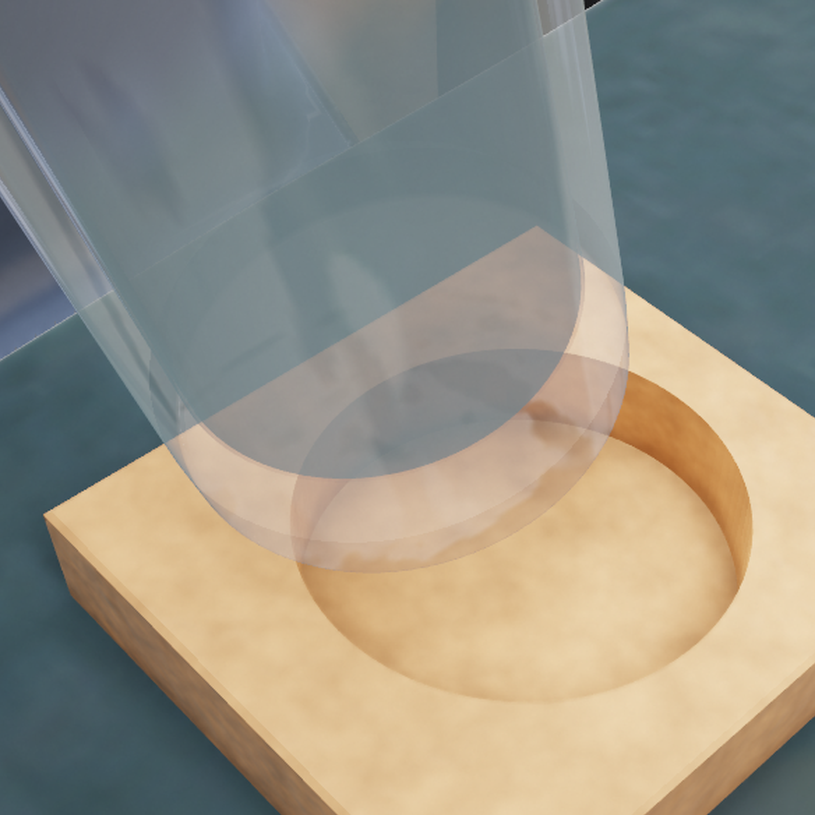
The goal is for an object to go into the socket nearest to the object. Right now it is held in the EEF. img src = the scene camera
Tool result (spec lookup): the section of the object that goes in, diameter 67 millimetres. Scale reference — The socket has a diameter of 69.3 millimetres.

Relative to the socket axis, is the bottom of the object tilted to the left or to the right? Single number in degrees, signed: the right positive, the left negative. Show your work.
Bottom at (400, 371)
50 mm back along its center line: (305, 119)
If it were straight, that would be at (384, 67)
The difference has a component of 76.9 px to the left
At about 8.65 px/mm, that's 76.9 / 8.65 = 8.9 mm
Its back end leans asin(8.9 / 50) = 10° that way, so its bottom points to the right
=> 10

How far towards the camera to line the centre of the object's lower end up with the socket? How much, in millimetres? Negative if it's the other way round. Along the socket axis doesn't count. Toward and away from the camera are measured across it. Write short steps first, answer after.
Bottom at (400, 371), socket at (523, 508)
Gap along the axis ≈ 18.8 mm
Pushed straight in, it lands at (405, 460)
Its miss has a component of 48.8 px further from the camera
Scale that way ≈ 4.93 px/mm
Offset = 48.8 / 4.93 = 9.9 mm
=> 9.9

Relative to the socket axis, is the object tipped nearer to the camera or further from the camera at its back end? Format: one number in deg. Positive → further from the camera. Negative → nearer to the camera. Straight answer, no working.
-10
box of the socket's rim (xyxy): [291, 349, 752, 701]
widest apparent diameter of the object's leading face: 461 px
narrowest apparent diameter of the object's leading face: 366 px
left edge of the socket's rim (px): (290, 509)
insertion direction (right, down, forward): [-0.05, 0.64, 0.77]
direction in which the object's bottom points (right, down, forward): [0.12, 0.49, 0.87]
